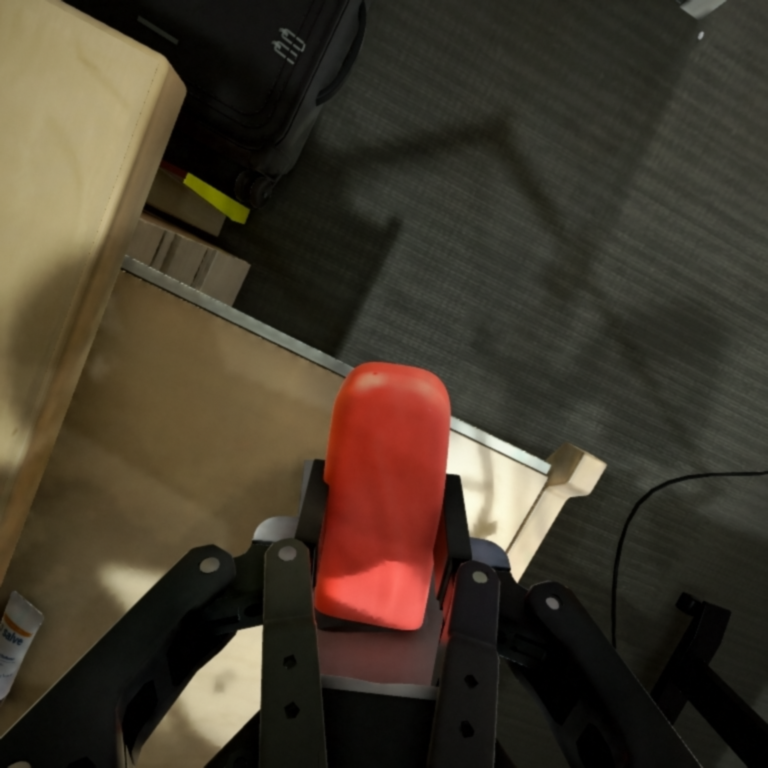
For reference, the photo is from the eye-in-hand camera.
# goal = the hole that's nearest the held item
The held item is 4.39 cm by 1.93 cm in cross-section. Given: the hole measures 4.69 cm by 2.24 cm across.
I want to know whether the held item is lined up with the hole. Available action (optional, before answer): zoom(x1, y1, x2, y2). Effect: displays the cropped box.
zoom(140, 310, 540, 710)
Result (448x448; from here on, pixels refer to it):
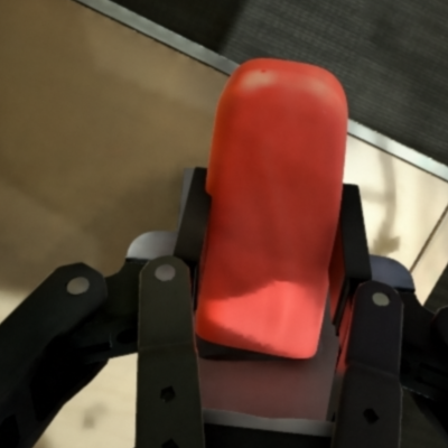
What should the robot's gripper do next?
Twist the held item 12° counterclockwise, as seen from its rear end. Then slide it straight in.
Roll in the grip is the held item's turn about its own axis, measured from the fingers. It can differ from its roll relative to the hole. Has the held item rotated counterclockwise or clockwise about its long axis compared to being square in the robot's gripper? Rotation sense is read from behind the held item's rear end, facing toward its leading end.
Clockwise
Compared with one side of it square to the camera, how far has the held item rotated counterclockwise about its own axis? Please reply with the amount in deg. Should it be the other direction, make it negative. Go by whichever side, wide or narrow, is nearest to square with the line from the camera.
-3
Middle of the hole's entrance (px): (257, 331)
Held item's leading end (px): (257, 327)
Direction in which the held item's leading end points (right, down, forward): [-0.09, 0.87, 0.48]
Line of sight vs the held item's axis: 36°
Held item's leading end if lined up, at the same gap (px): (257, 327)
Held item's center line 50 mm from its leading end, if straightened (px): (271, 224)
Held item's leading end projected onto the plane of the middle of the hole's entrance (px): (256, 332)
